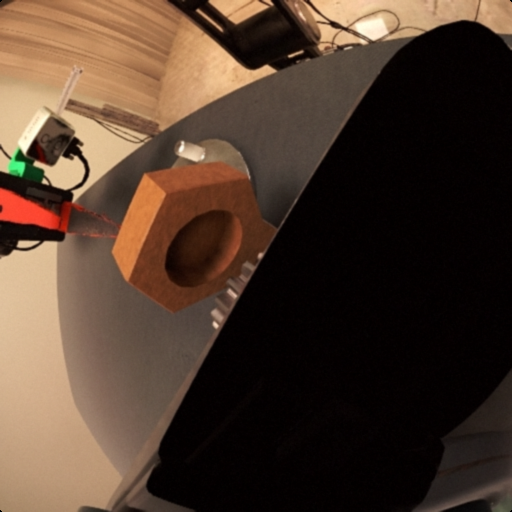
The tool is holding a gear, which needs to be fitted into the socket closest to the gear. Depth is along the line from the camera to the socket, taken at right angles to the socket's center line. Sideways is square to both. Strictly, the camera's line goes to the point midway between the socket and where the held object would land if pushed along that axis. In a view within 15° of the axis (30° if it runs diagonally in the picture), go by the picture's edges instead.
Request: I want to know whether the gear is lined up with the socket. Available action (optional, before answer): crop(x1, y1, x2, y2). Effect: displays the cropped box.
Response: crop(140, 200, 320, 380)
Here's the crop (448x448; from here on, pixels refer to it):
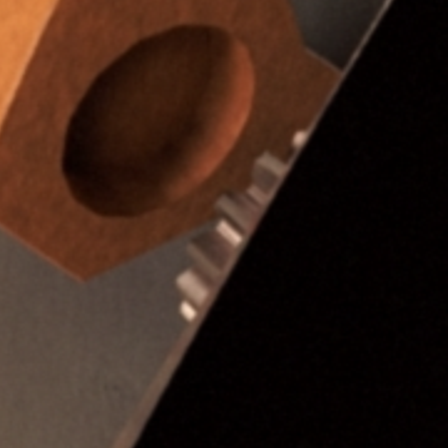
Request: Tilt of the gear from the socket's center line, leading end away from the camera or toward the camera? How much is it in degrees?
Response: toward, 2°
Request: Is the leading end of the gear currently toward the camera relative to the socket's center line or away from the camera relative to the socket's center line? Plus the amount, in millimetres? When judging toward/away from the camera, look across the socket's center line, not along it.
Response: away, 6 mm
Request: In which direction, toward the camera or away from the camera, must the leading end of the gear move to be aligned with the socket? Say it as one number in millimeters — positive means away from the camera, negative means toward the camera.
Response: -6
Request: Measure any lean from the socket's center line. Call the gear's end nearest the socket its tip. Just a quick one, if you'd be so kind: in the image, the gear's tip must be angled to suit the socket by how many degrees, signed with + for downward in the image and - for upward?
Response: -2°
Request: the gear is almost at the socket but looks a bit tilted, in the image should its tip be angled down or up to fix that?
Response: its tip should be angled up.
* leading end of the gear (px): (271, 227)
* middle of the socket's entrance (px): (165, 127)
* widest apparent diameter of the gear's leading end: 244 px
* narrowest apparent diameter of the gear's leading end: 102 px
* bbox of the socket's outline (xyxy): [61, 25, 254, 217]
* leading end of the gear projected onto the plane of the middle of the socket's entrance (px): (181, 140)
